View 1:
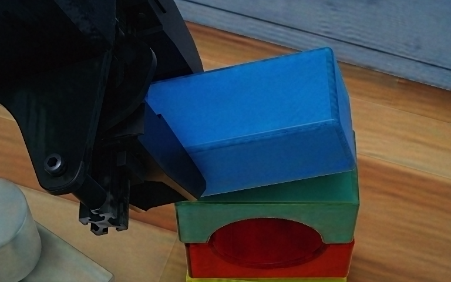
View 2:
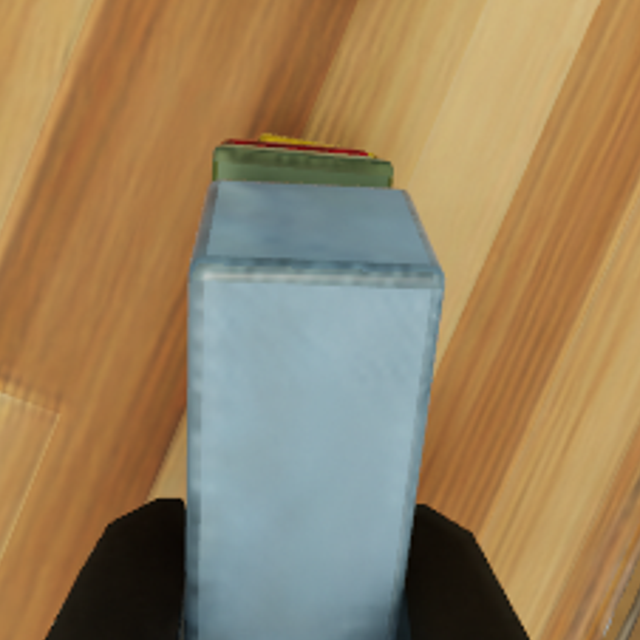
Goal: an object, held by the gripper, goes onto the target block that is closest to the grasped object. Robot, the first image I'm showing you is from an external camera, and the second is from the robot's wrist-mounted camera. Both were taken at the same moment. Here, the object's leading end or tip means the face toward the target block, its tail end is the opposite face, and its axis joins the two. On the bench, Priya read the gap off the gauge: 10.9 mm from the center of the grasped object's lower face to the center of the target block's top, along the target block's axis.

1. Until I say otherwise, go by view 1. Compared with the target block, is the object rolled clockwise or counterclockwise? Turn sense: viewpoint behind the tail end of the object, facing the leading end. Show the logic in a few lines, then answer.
Across its leading end, its midline runs from (173, 165) to (353, 132)
Matched to the target block, that would run from (173, 163) to (353, 135)
So it's rolled about 2° counterclockwise
So: Counterclockwise
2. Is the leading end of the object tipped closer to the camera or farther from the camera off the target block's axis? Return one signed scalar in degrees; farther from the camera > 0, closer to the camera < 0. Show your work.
Leading end at (261, 149)
20 mm back along its center line: (244, 116)
If it were straight, that would be at (263, 114)
The difference has a component of 1.0 px closer to the camera
At about 2.72 px/mm, that's 1.0 / 2.72 = 0.4 mm
Its tail end leans asin(0.4 / 20) = 1° that way, so its leading end points farther from the camera
So: 1
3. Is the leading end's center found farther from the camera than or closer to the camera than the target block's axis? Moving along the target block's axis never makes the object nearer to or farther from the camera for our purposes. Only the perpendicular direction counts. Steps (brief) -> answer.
View 1: leading end at (261, 149), target block at (266, 164)
View 2: leading end at (298, 365), target block at (290, 336)
Let g be the gap along the axis, d the offset away from view 1's camera, and s the offset to the right in view 1
s ≈ -1.8 mm
In view 1 it looks 4.8 mm out along the axis: 0.52 g + 0.86 d = 4.8
In view 2 it looks 0.5 mm across the axis (right is positive): -0.96 d + 0.26 s = 0.5
Solving: g = 10.9 mm, d = -1.0 mm
So: Closer
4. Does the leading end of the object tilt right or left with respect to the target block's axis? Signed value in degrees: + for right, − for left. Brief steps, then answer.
Leading end at (261, 149)
20 mm back along its center line: (244, 116)
If it were straight, that would be at (263, 114)
The difference has a component of 18.6 px left
At about 3.27 px/mm, that's 18.6 / 3.27 = 5.7 mm
Its tail end leans asin(5.7 / 20) = 17° that way, so its leading end points right
So: 17
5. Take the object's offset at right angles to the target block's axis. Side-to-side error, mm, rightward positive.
-1.8 mm
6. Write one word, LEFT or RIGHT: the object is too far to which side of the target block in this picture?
LEFT
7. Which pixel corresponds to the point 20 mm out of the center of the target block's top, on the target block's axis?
(268, 131)
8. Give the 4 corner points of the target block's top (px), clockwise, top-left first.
(177, 126), (354, 126), (360, 204), (174, 204)
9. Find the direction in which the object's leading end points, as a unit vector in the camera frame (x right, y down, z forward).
[0.29, 0.51, 0.81]
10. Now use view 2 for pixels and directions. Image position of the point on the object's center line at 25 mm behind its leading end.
(302, 471)
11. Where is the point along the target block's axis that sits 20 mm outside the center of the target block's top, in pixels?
(295, 369)
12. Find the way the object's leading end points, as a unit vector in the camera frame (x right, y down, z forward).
[-0.08, -0.39, 0.92]
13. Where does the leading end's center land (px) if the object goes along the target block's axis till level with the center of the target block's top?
(295, 347)
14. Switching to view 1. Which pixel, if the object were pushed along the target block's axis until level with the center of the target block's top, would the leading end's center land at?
(261, 167)
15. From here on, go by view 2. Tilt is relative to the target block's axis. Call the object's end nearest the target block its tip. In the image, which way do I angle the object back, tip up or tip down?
Tip down
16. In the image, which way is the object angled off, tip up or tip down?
Tip up
